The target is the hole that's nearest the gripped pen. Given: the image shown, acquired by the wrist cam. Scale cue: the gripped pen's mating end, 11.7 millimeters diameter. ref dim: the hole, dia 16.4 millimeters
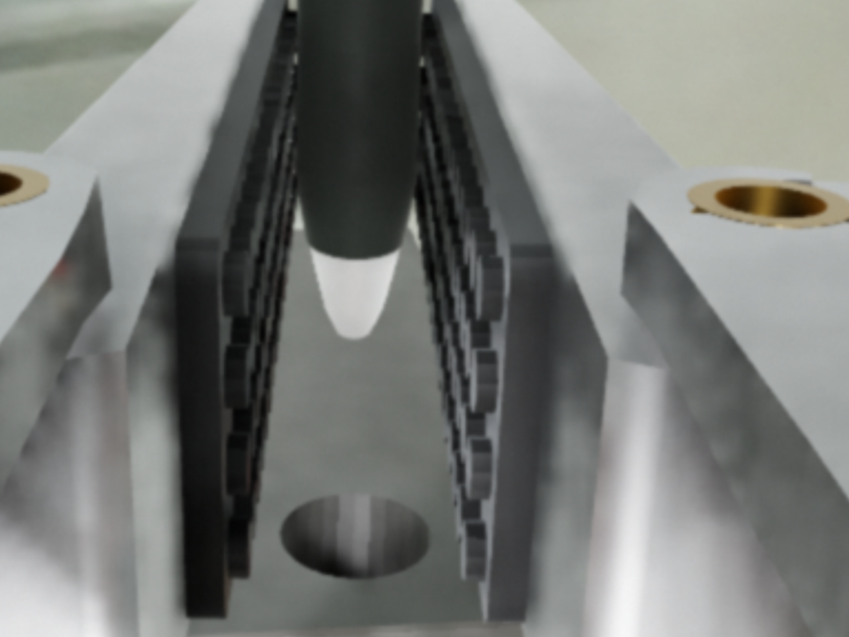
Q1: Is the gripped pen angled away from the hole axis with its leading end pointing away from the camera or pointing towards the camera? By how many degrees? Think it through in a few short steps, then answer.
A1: Leading end at (353, 331)
20 mm back along its center line: (357, 141)
If it were straight, that would be at (360, 137)
The difference has a component of 3.1 px towards the camera
At about 3.35 px/mm, that's 3.1 / 3.35 = 0.9 mm
Its rear end leans asin(0.9 / 20) = 3° that way, so its leading end points away from the camera
Answer: Away, 3°
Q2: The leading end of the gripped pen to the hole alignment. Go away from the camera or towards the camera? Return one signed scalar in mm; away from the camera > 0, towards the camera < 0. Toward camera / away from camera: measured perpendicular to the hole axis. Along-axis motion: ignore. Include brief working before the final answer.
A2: Leading end at (353, 331), hole at (355, 534)
Gap along the axis ≈ 25.2 mm
Pushed straight in, it lands at (345, 543)
Its miss has a component of 9.4 px towards the camera
Scale that way ≈ 5.22 px/mm
Offset = 9.4 / 5.22 = 1.8 mm
Answer: 1.8
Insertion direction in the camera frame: [-0.03, 0.89, 0.45]
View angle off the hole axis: 56°
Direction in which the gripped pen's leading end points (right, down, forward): [-0.02, 0.87, 0.49]
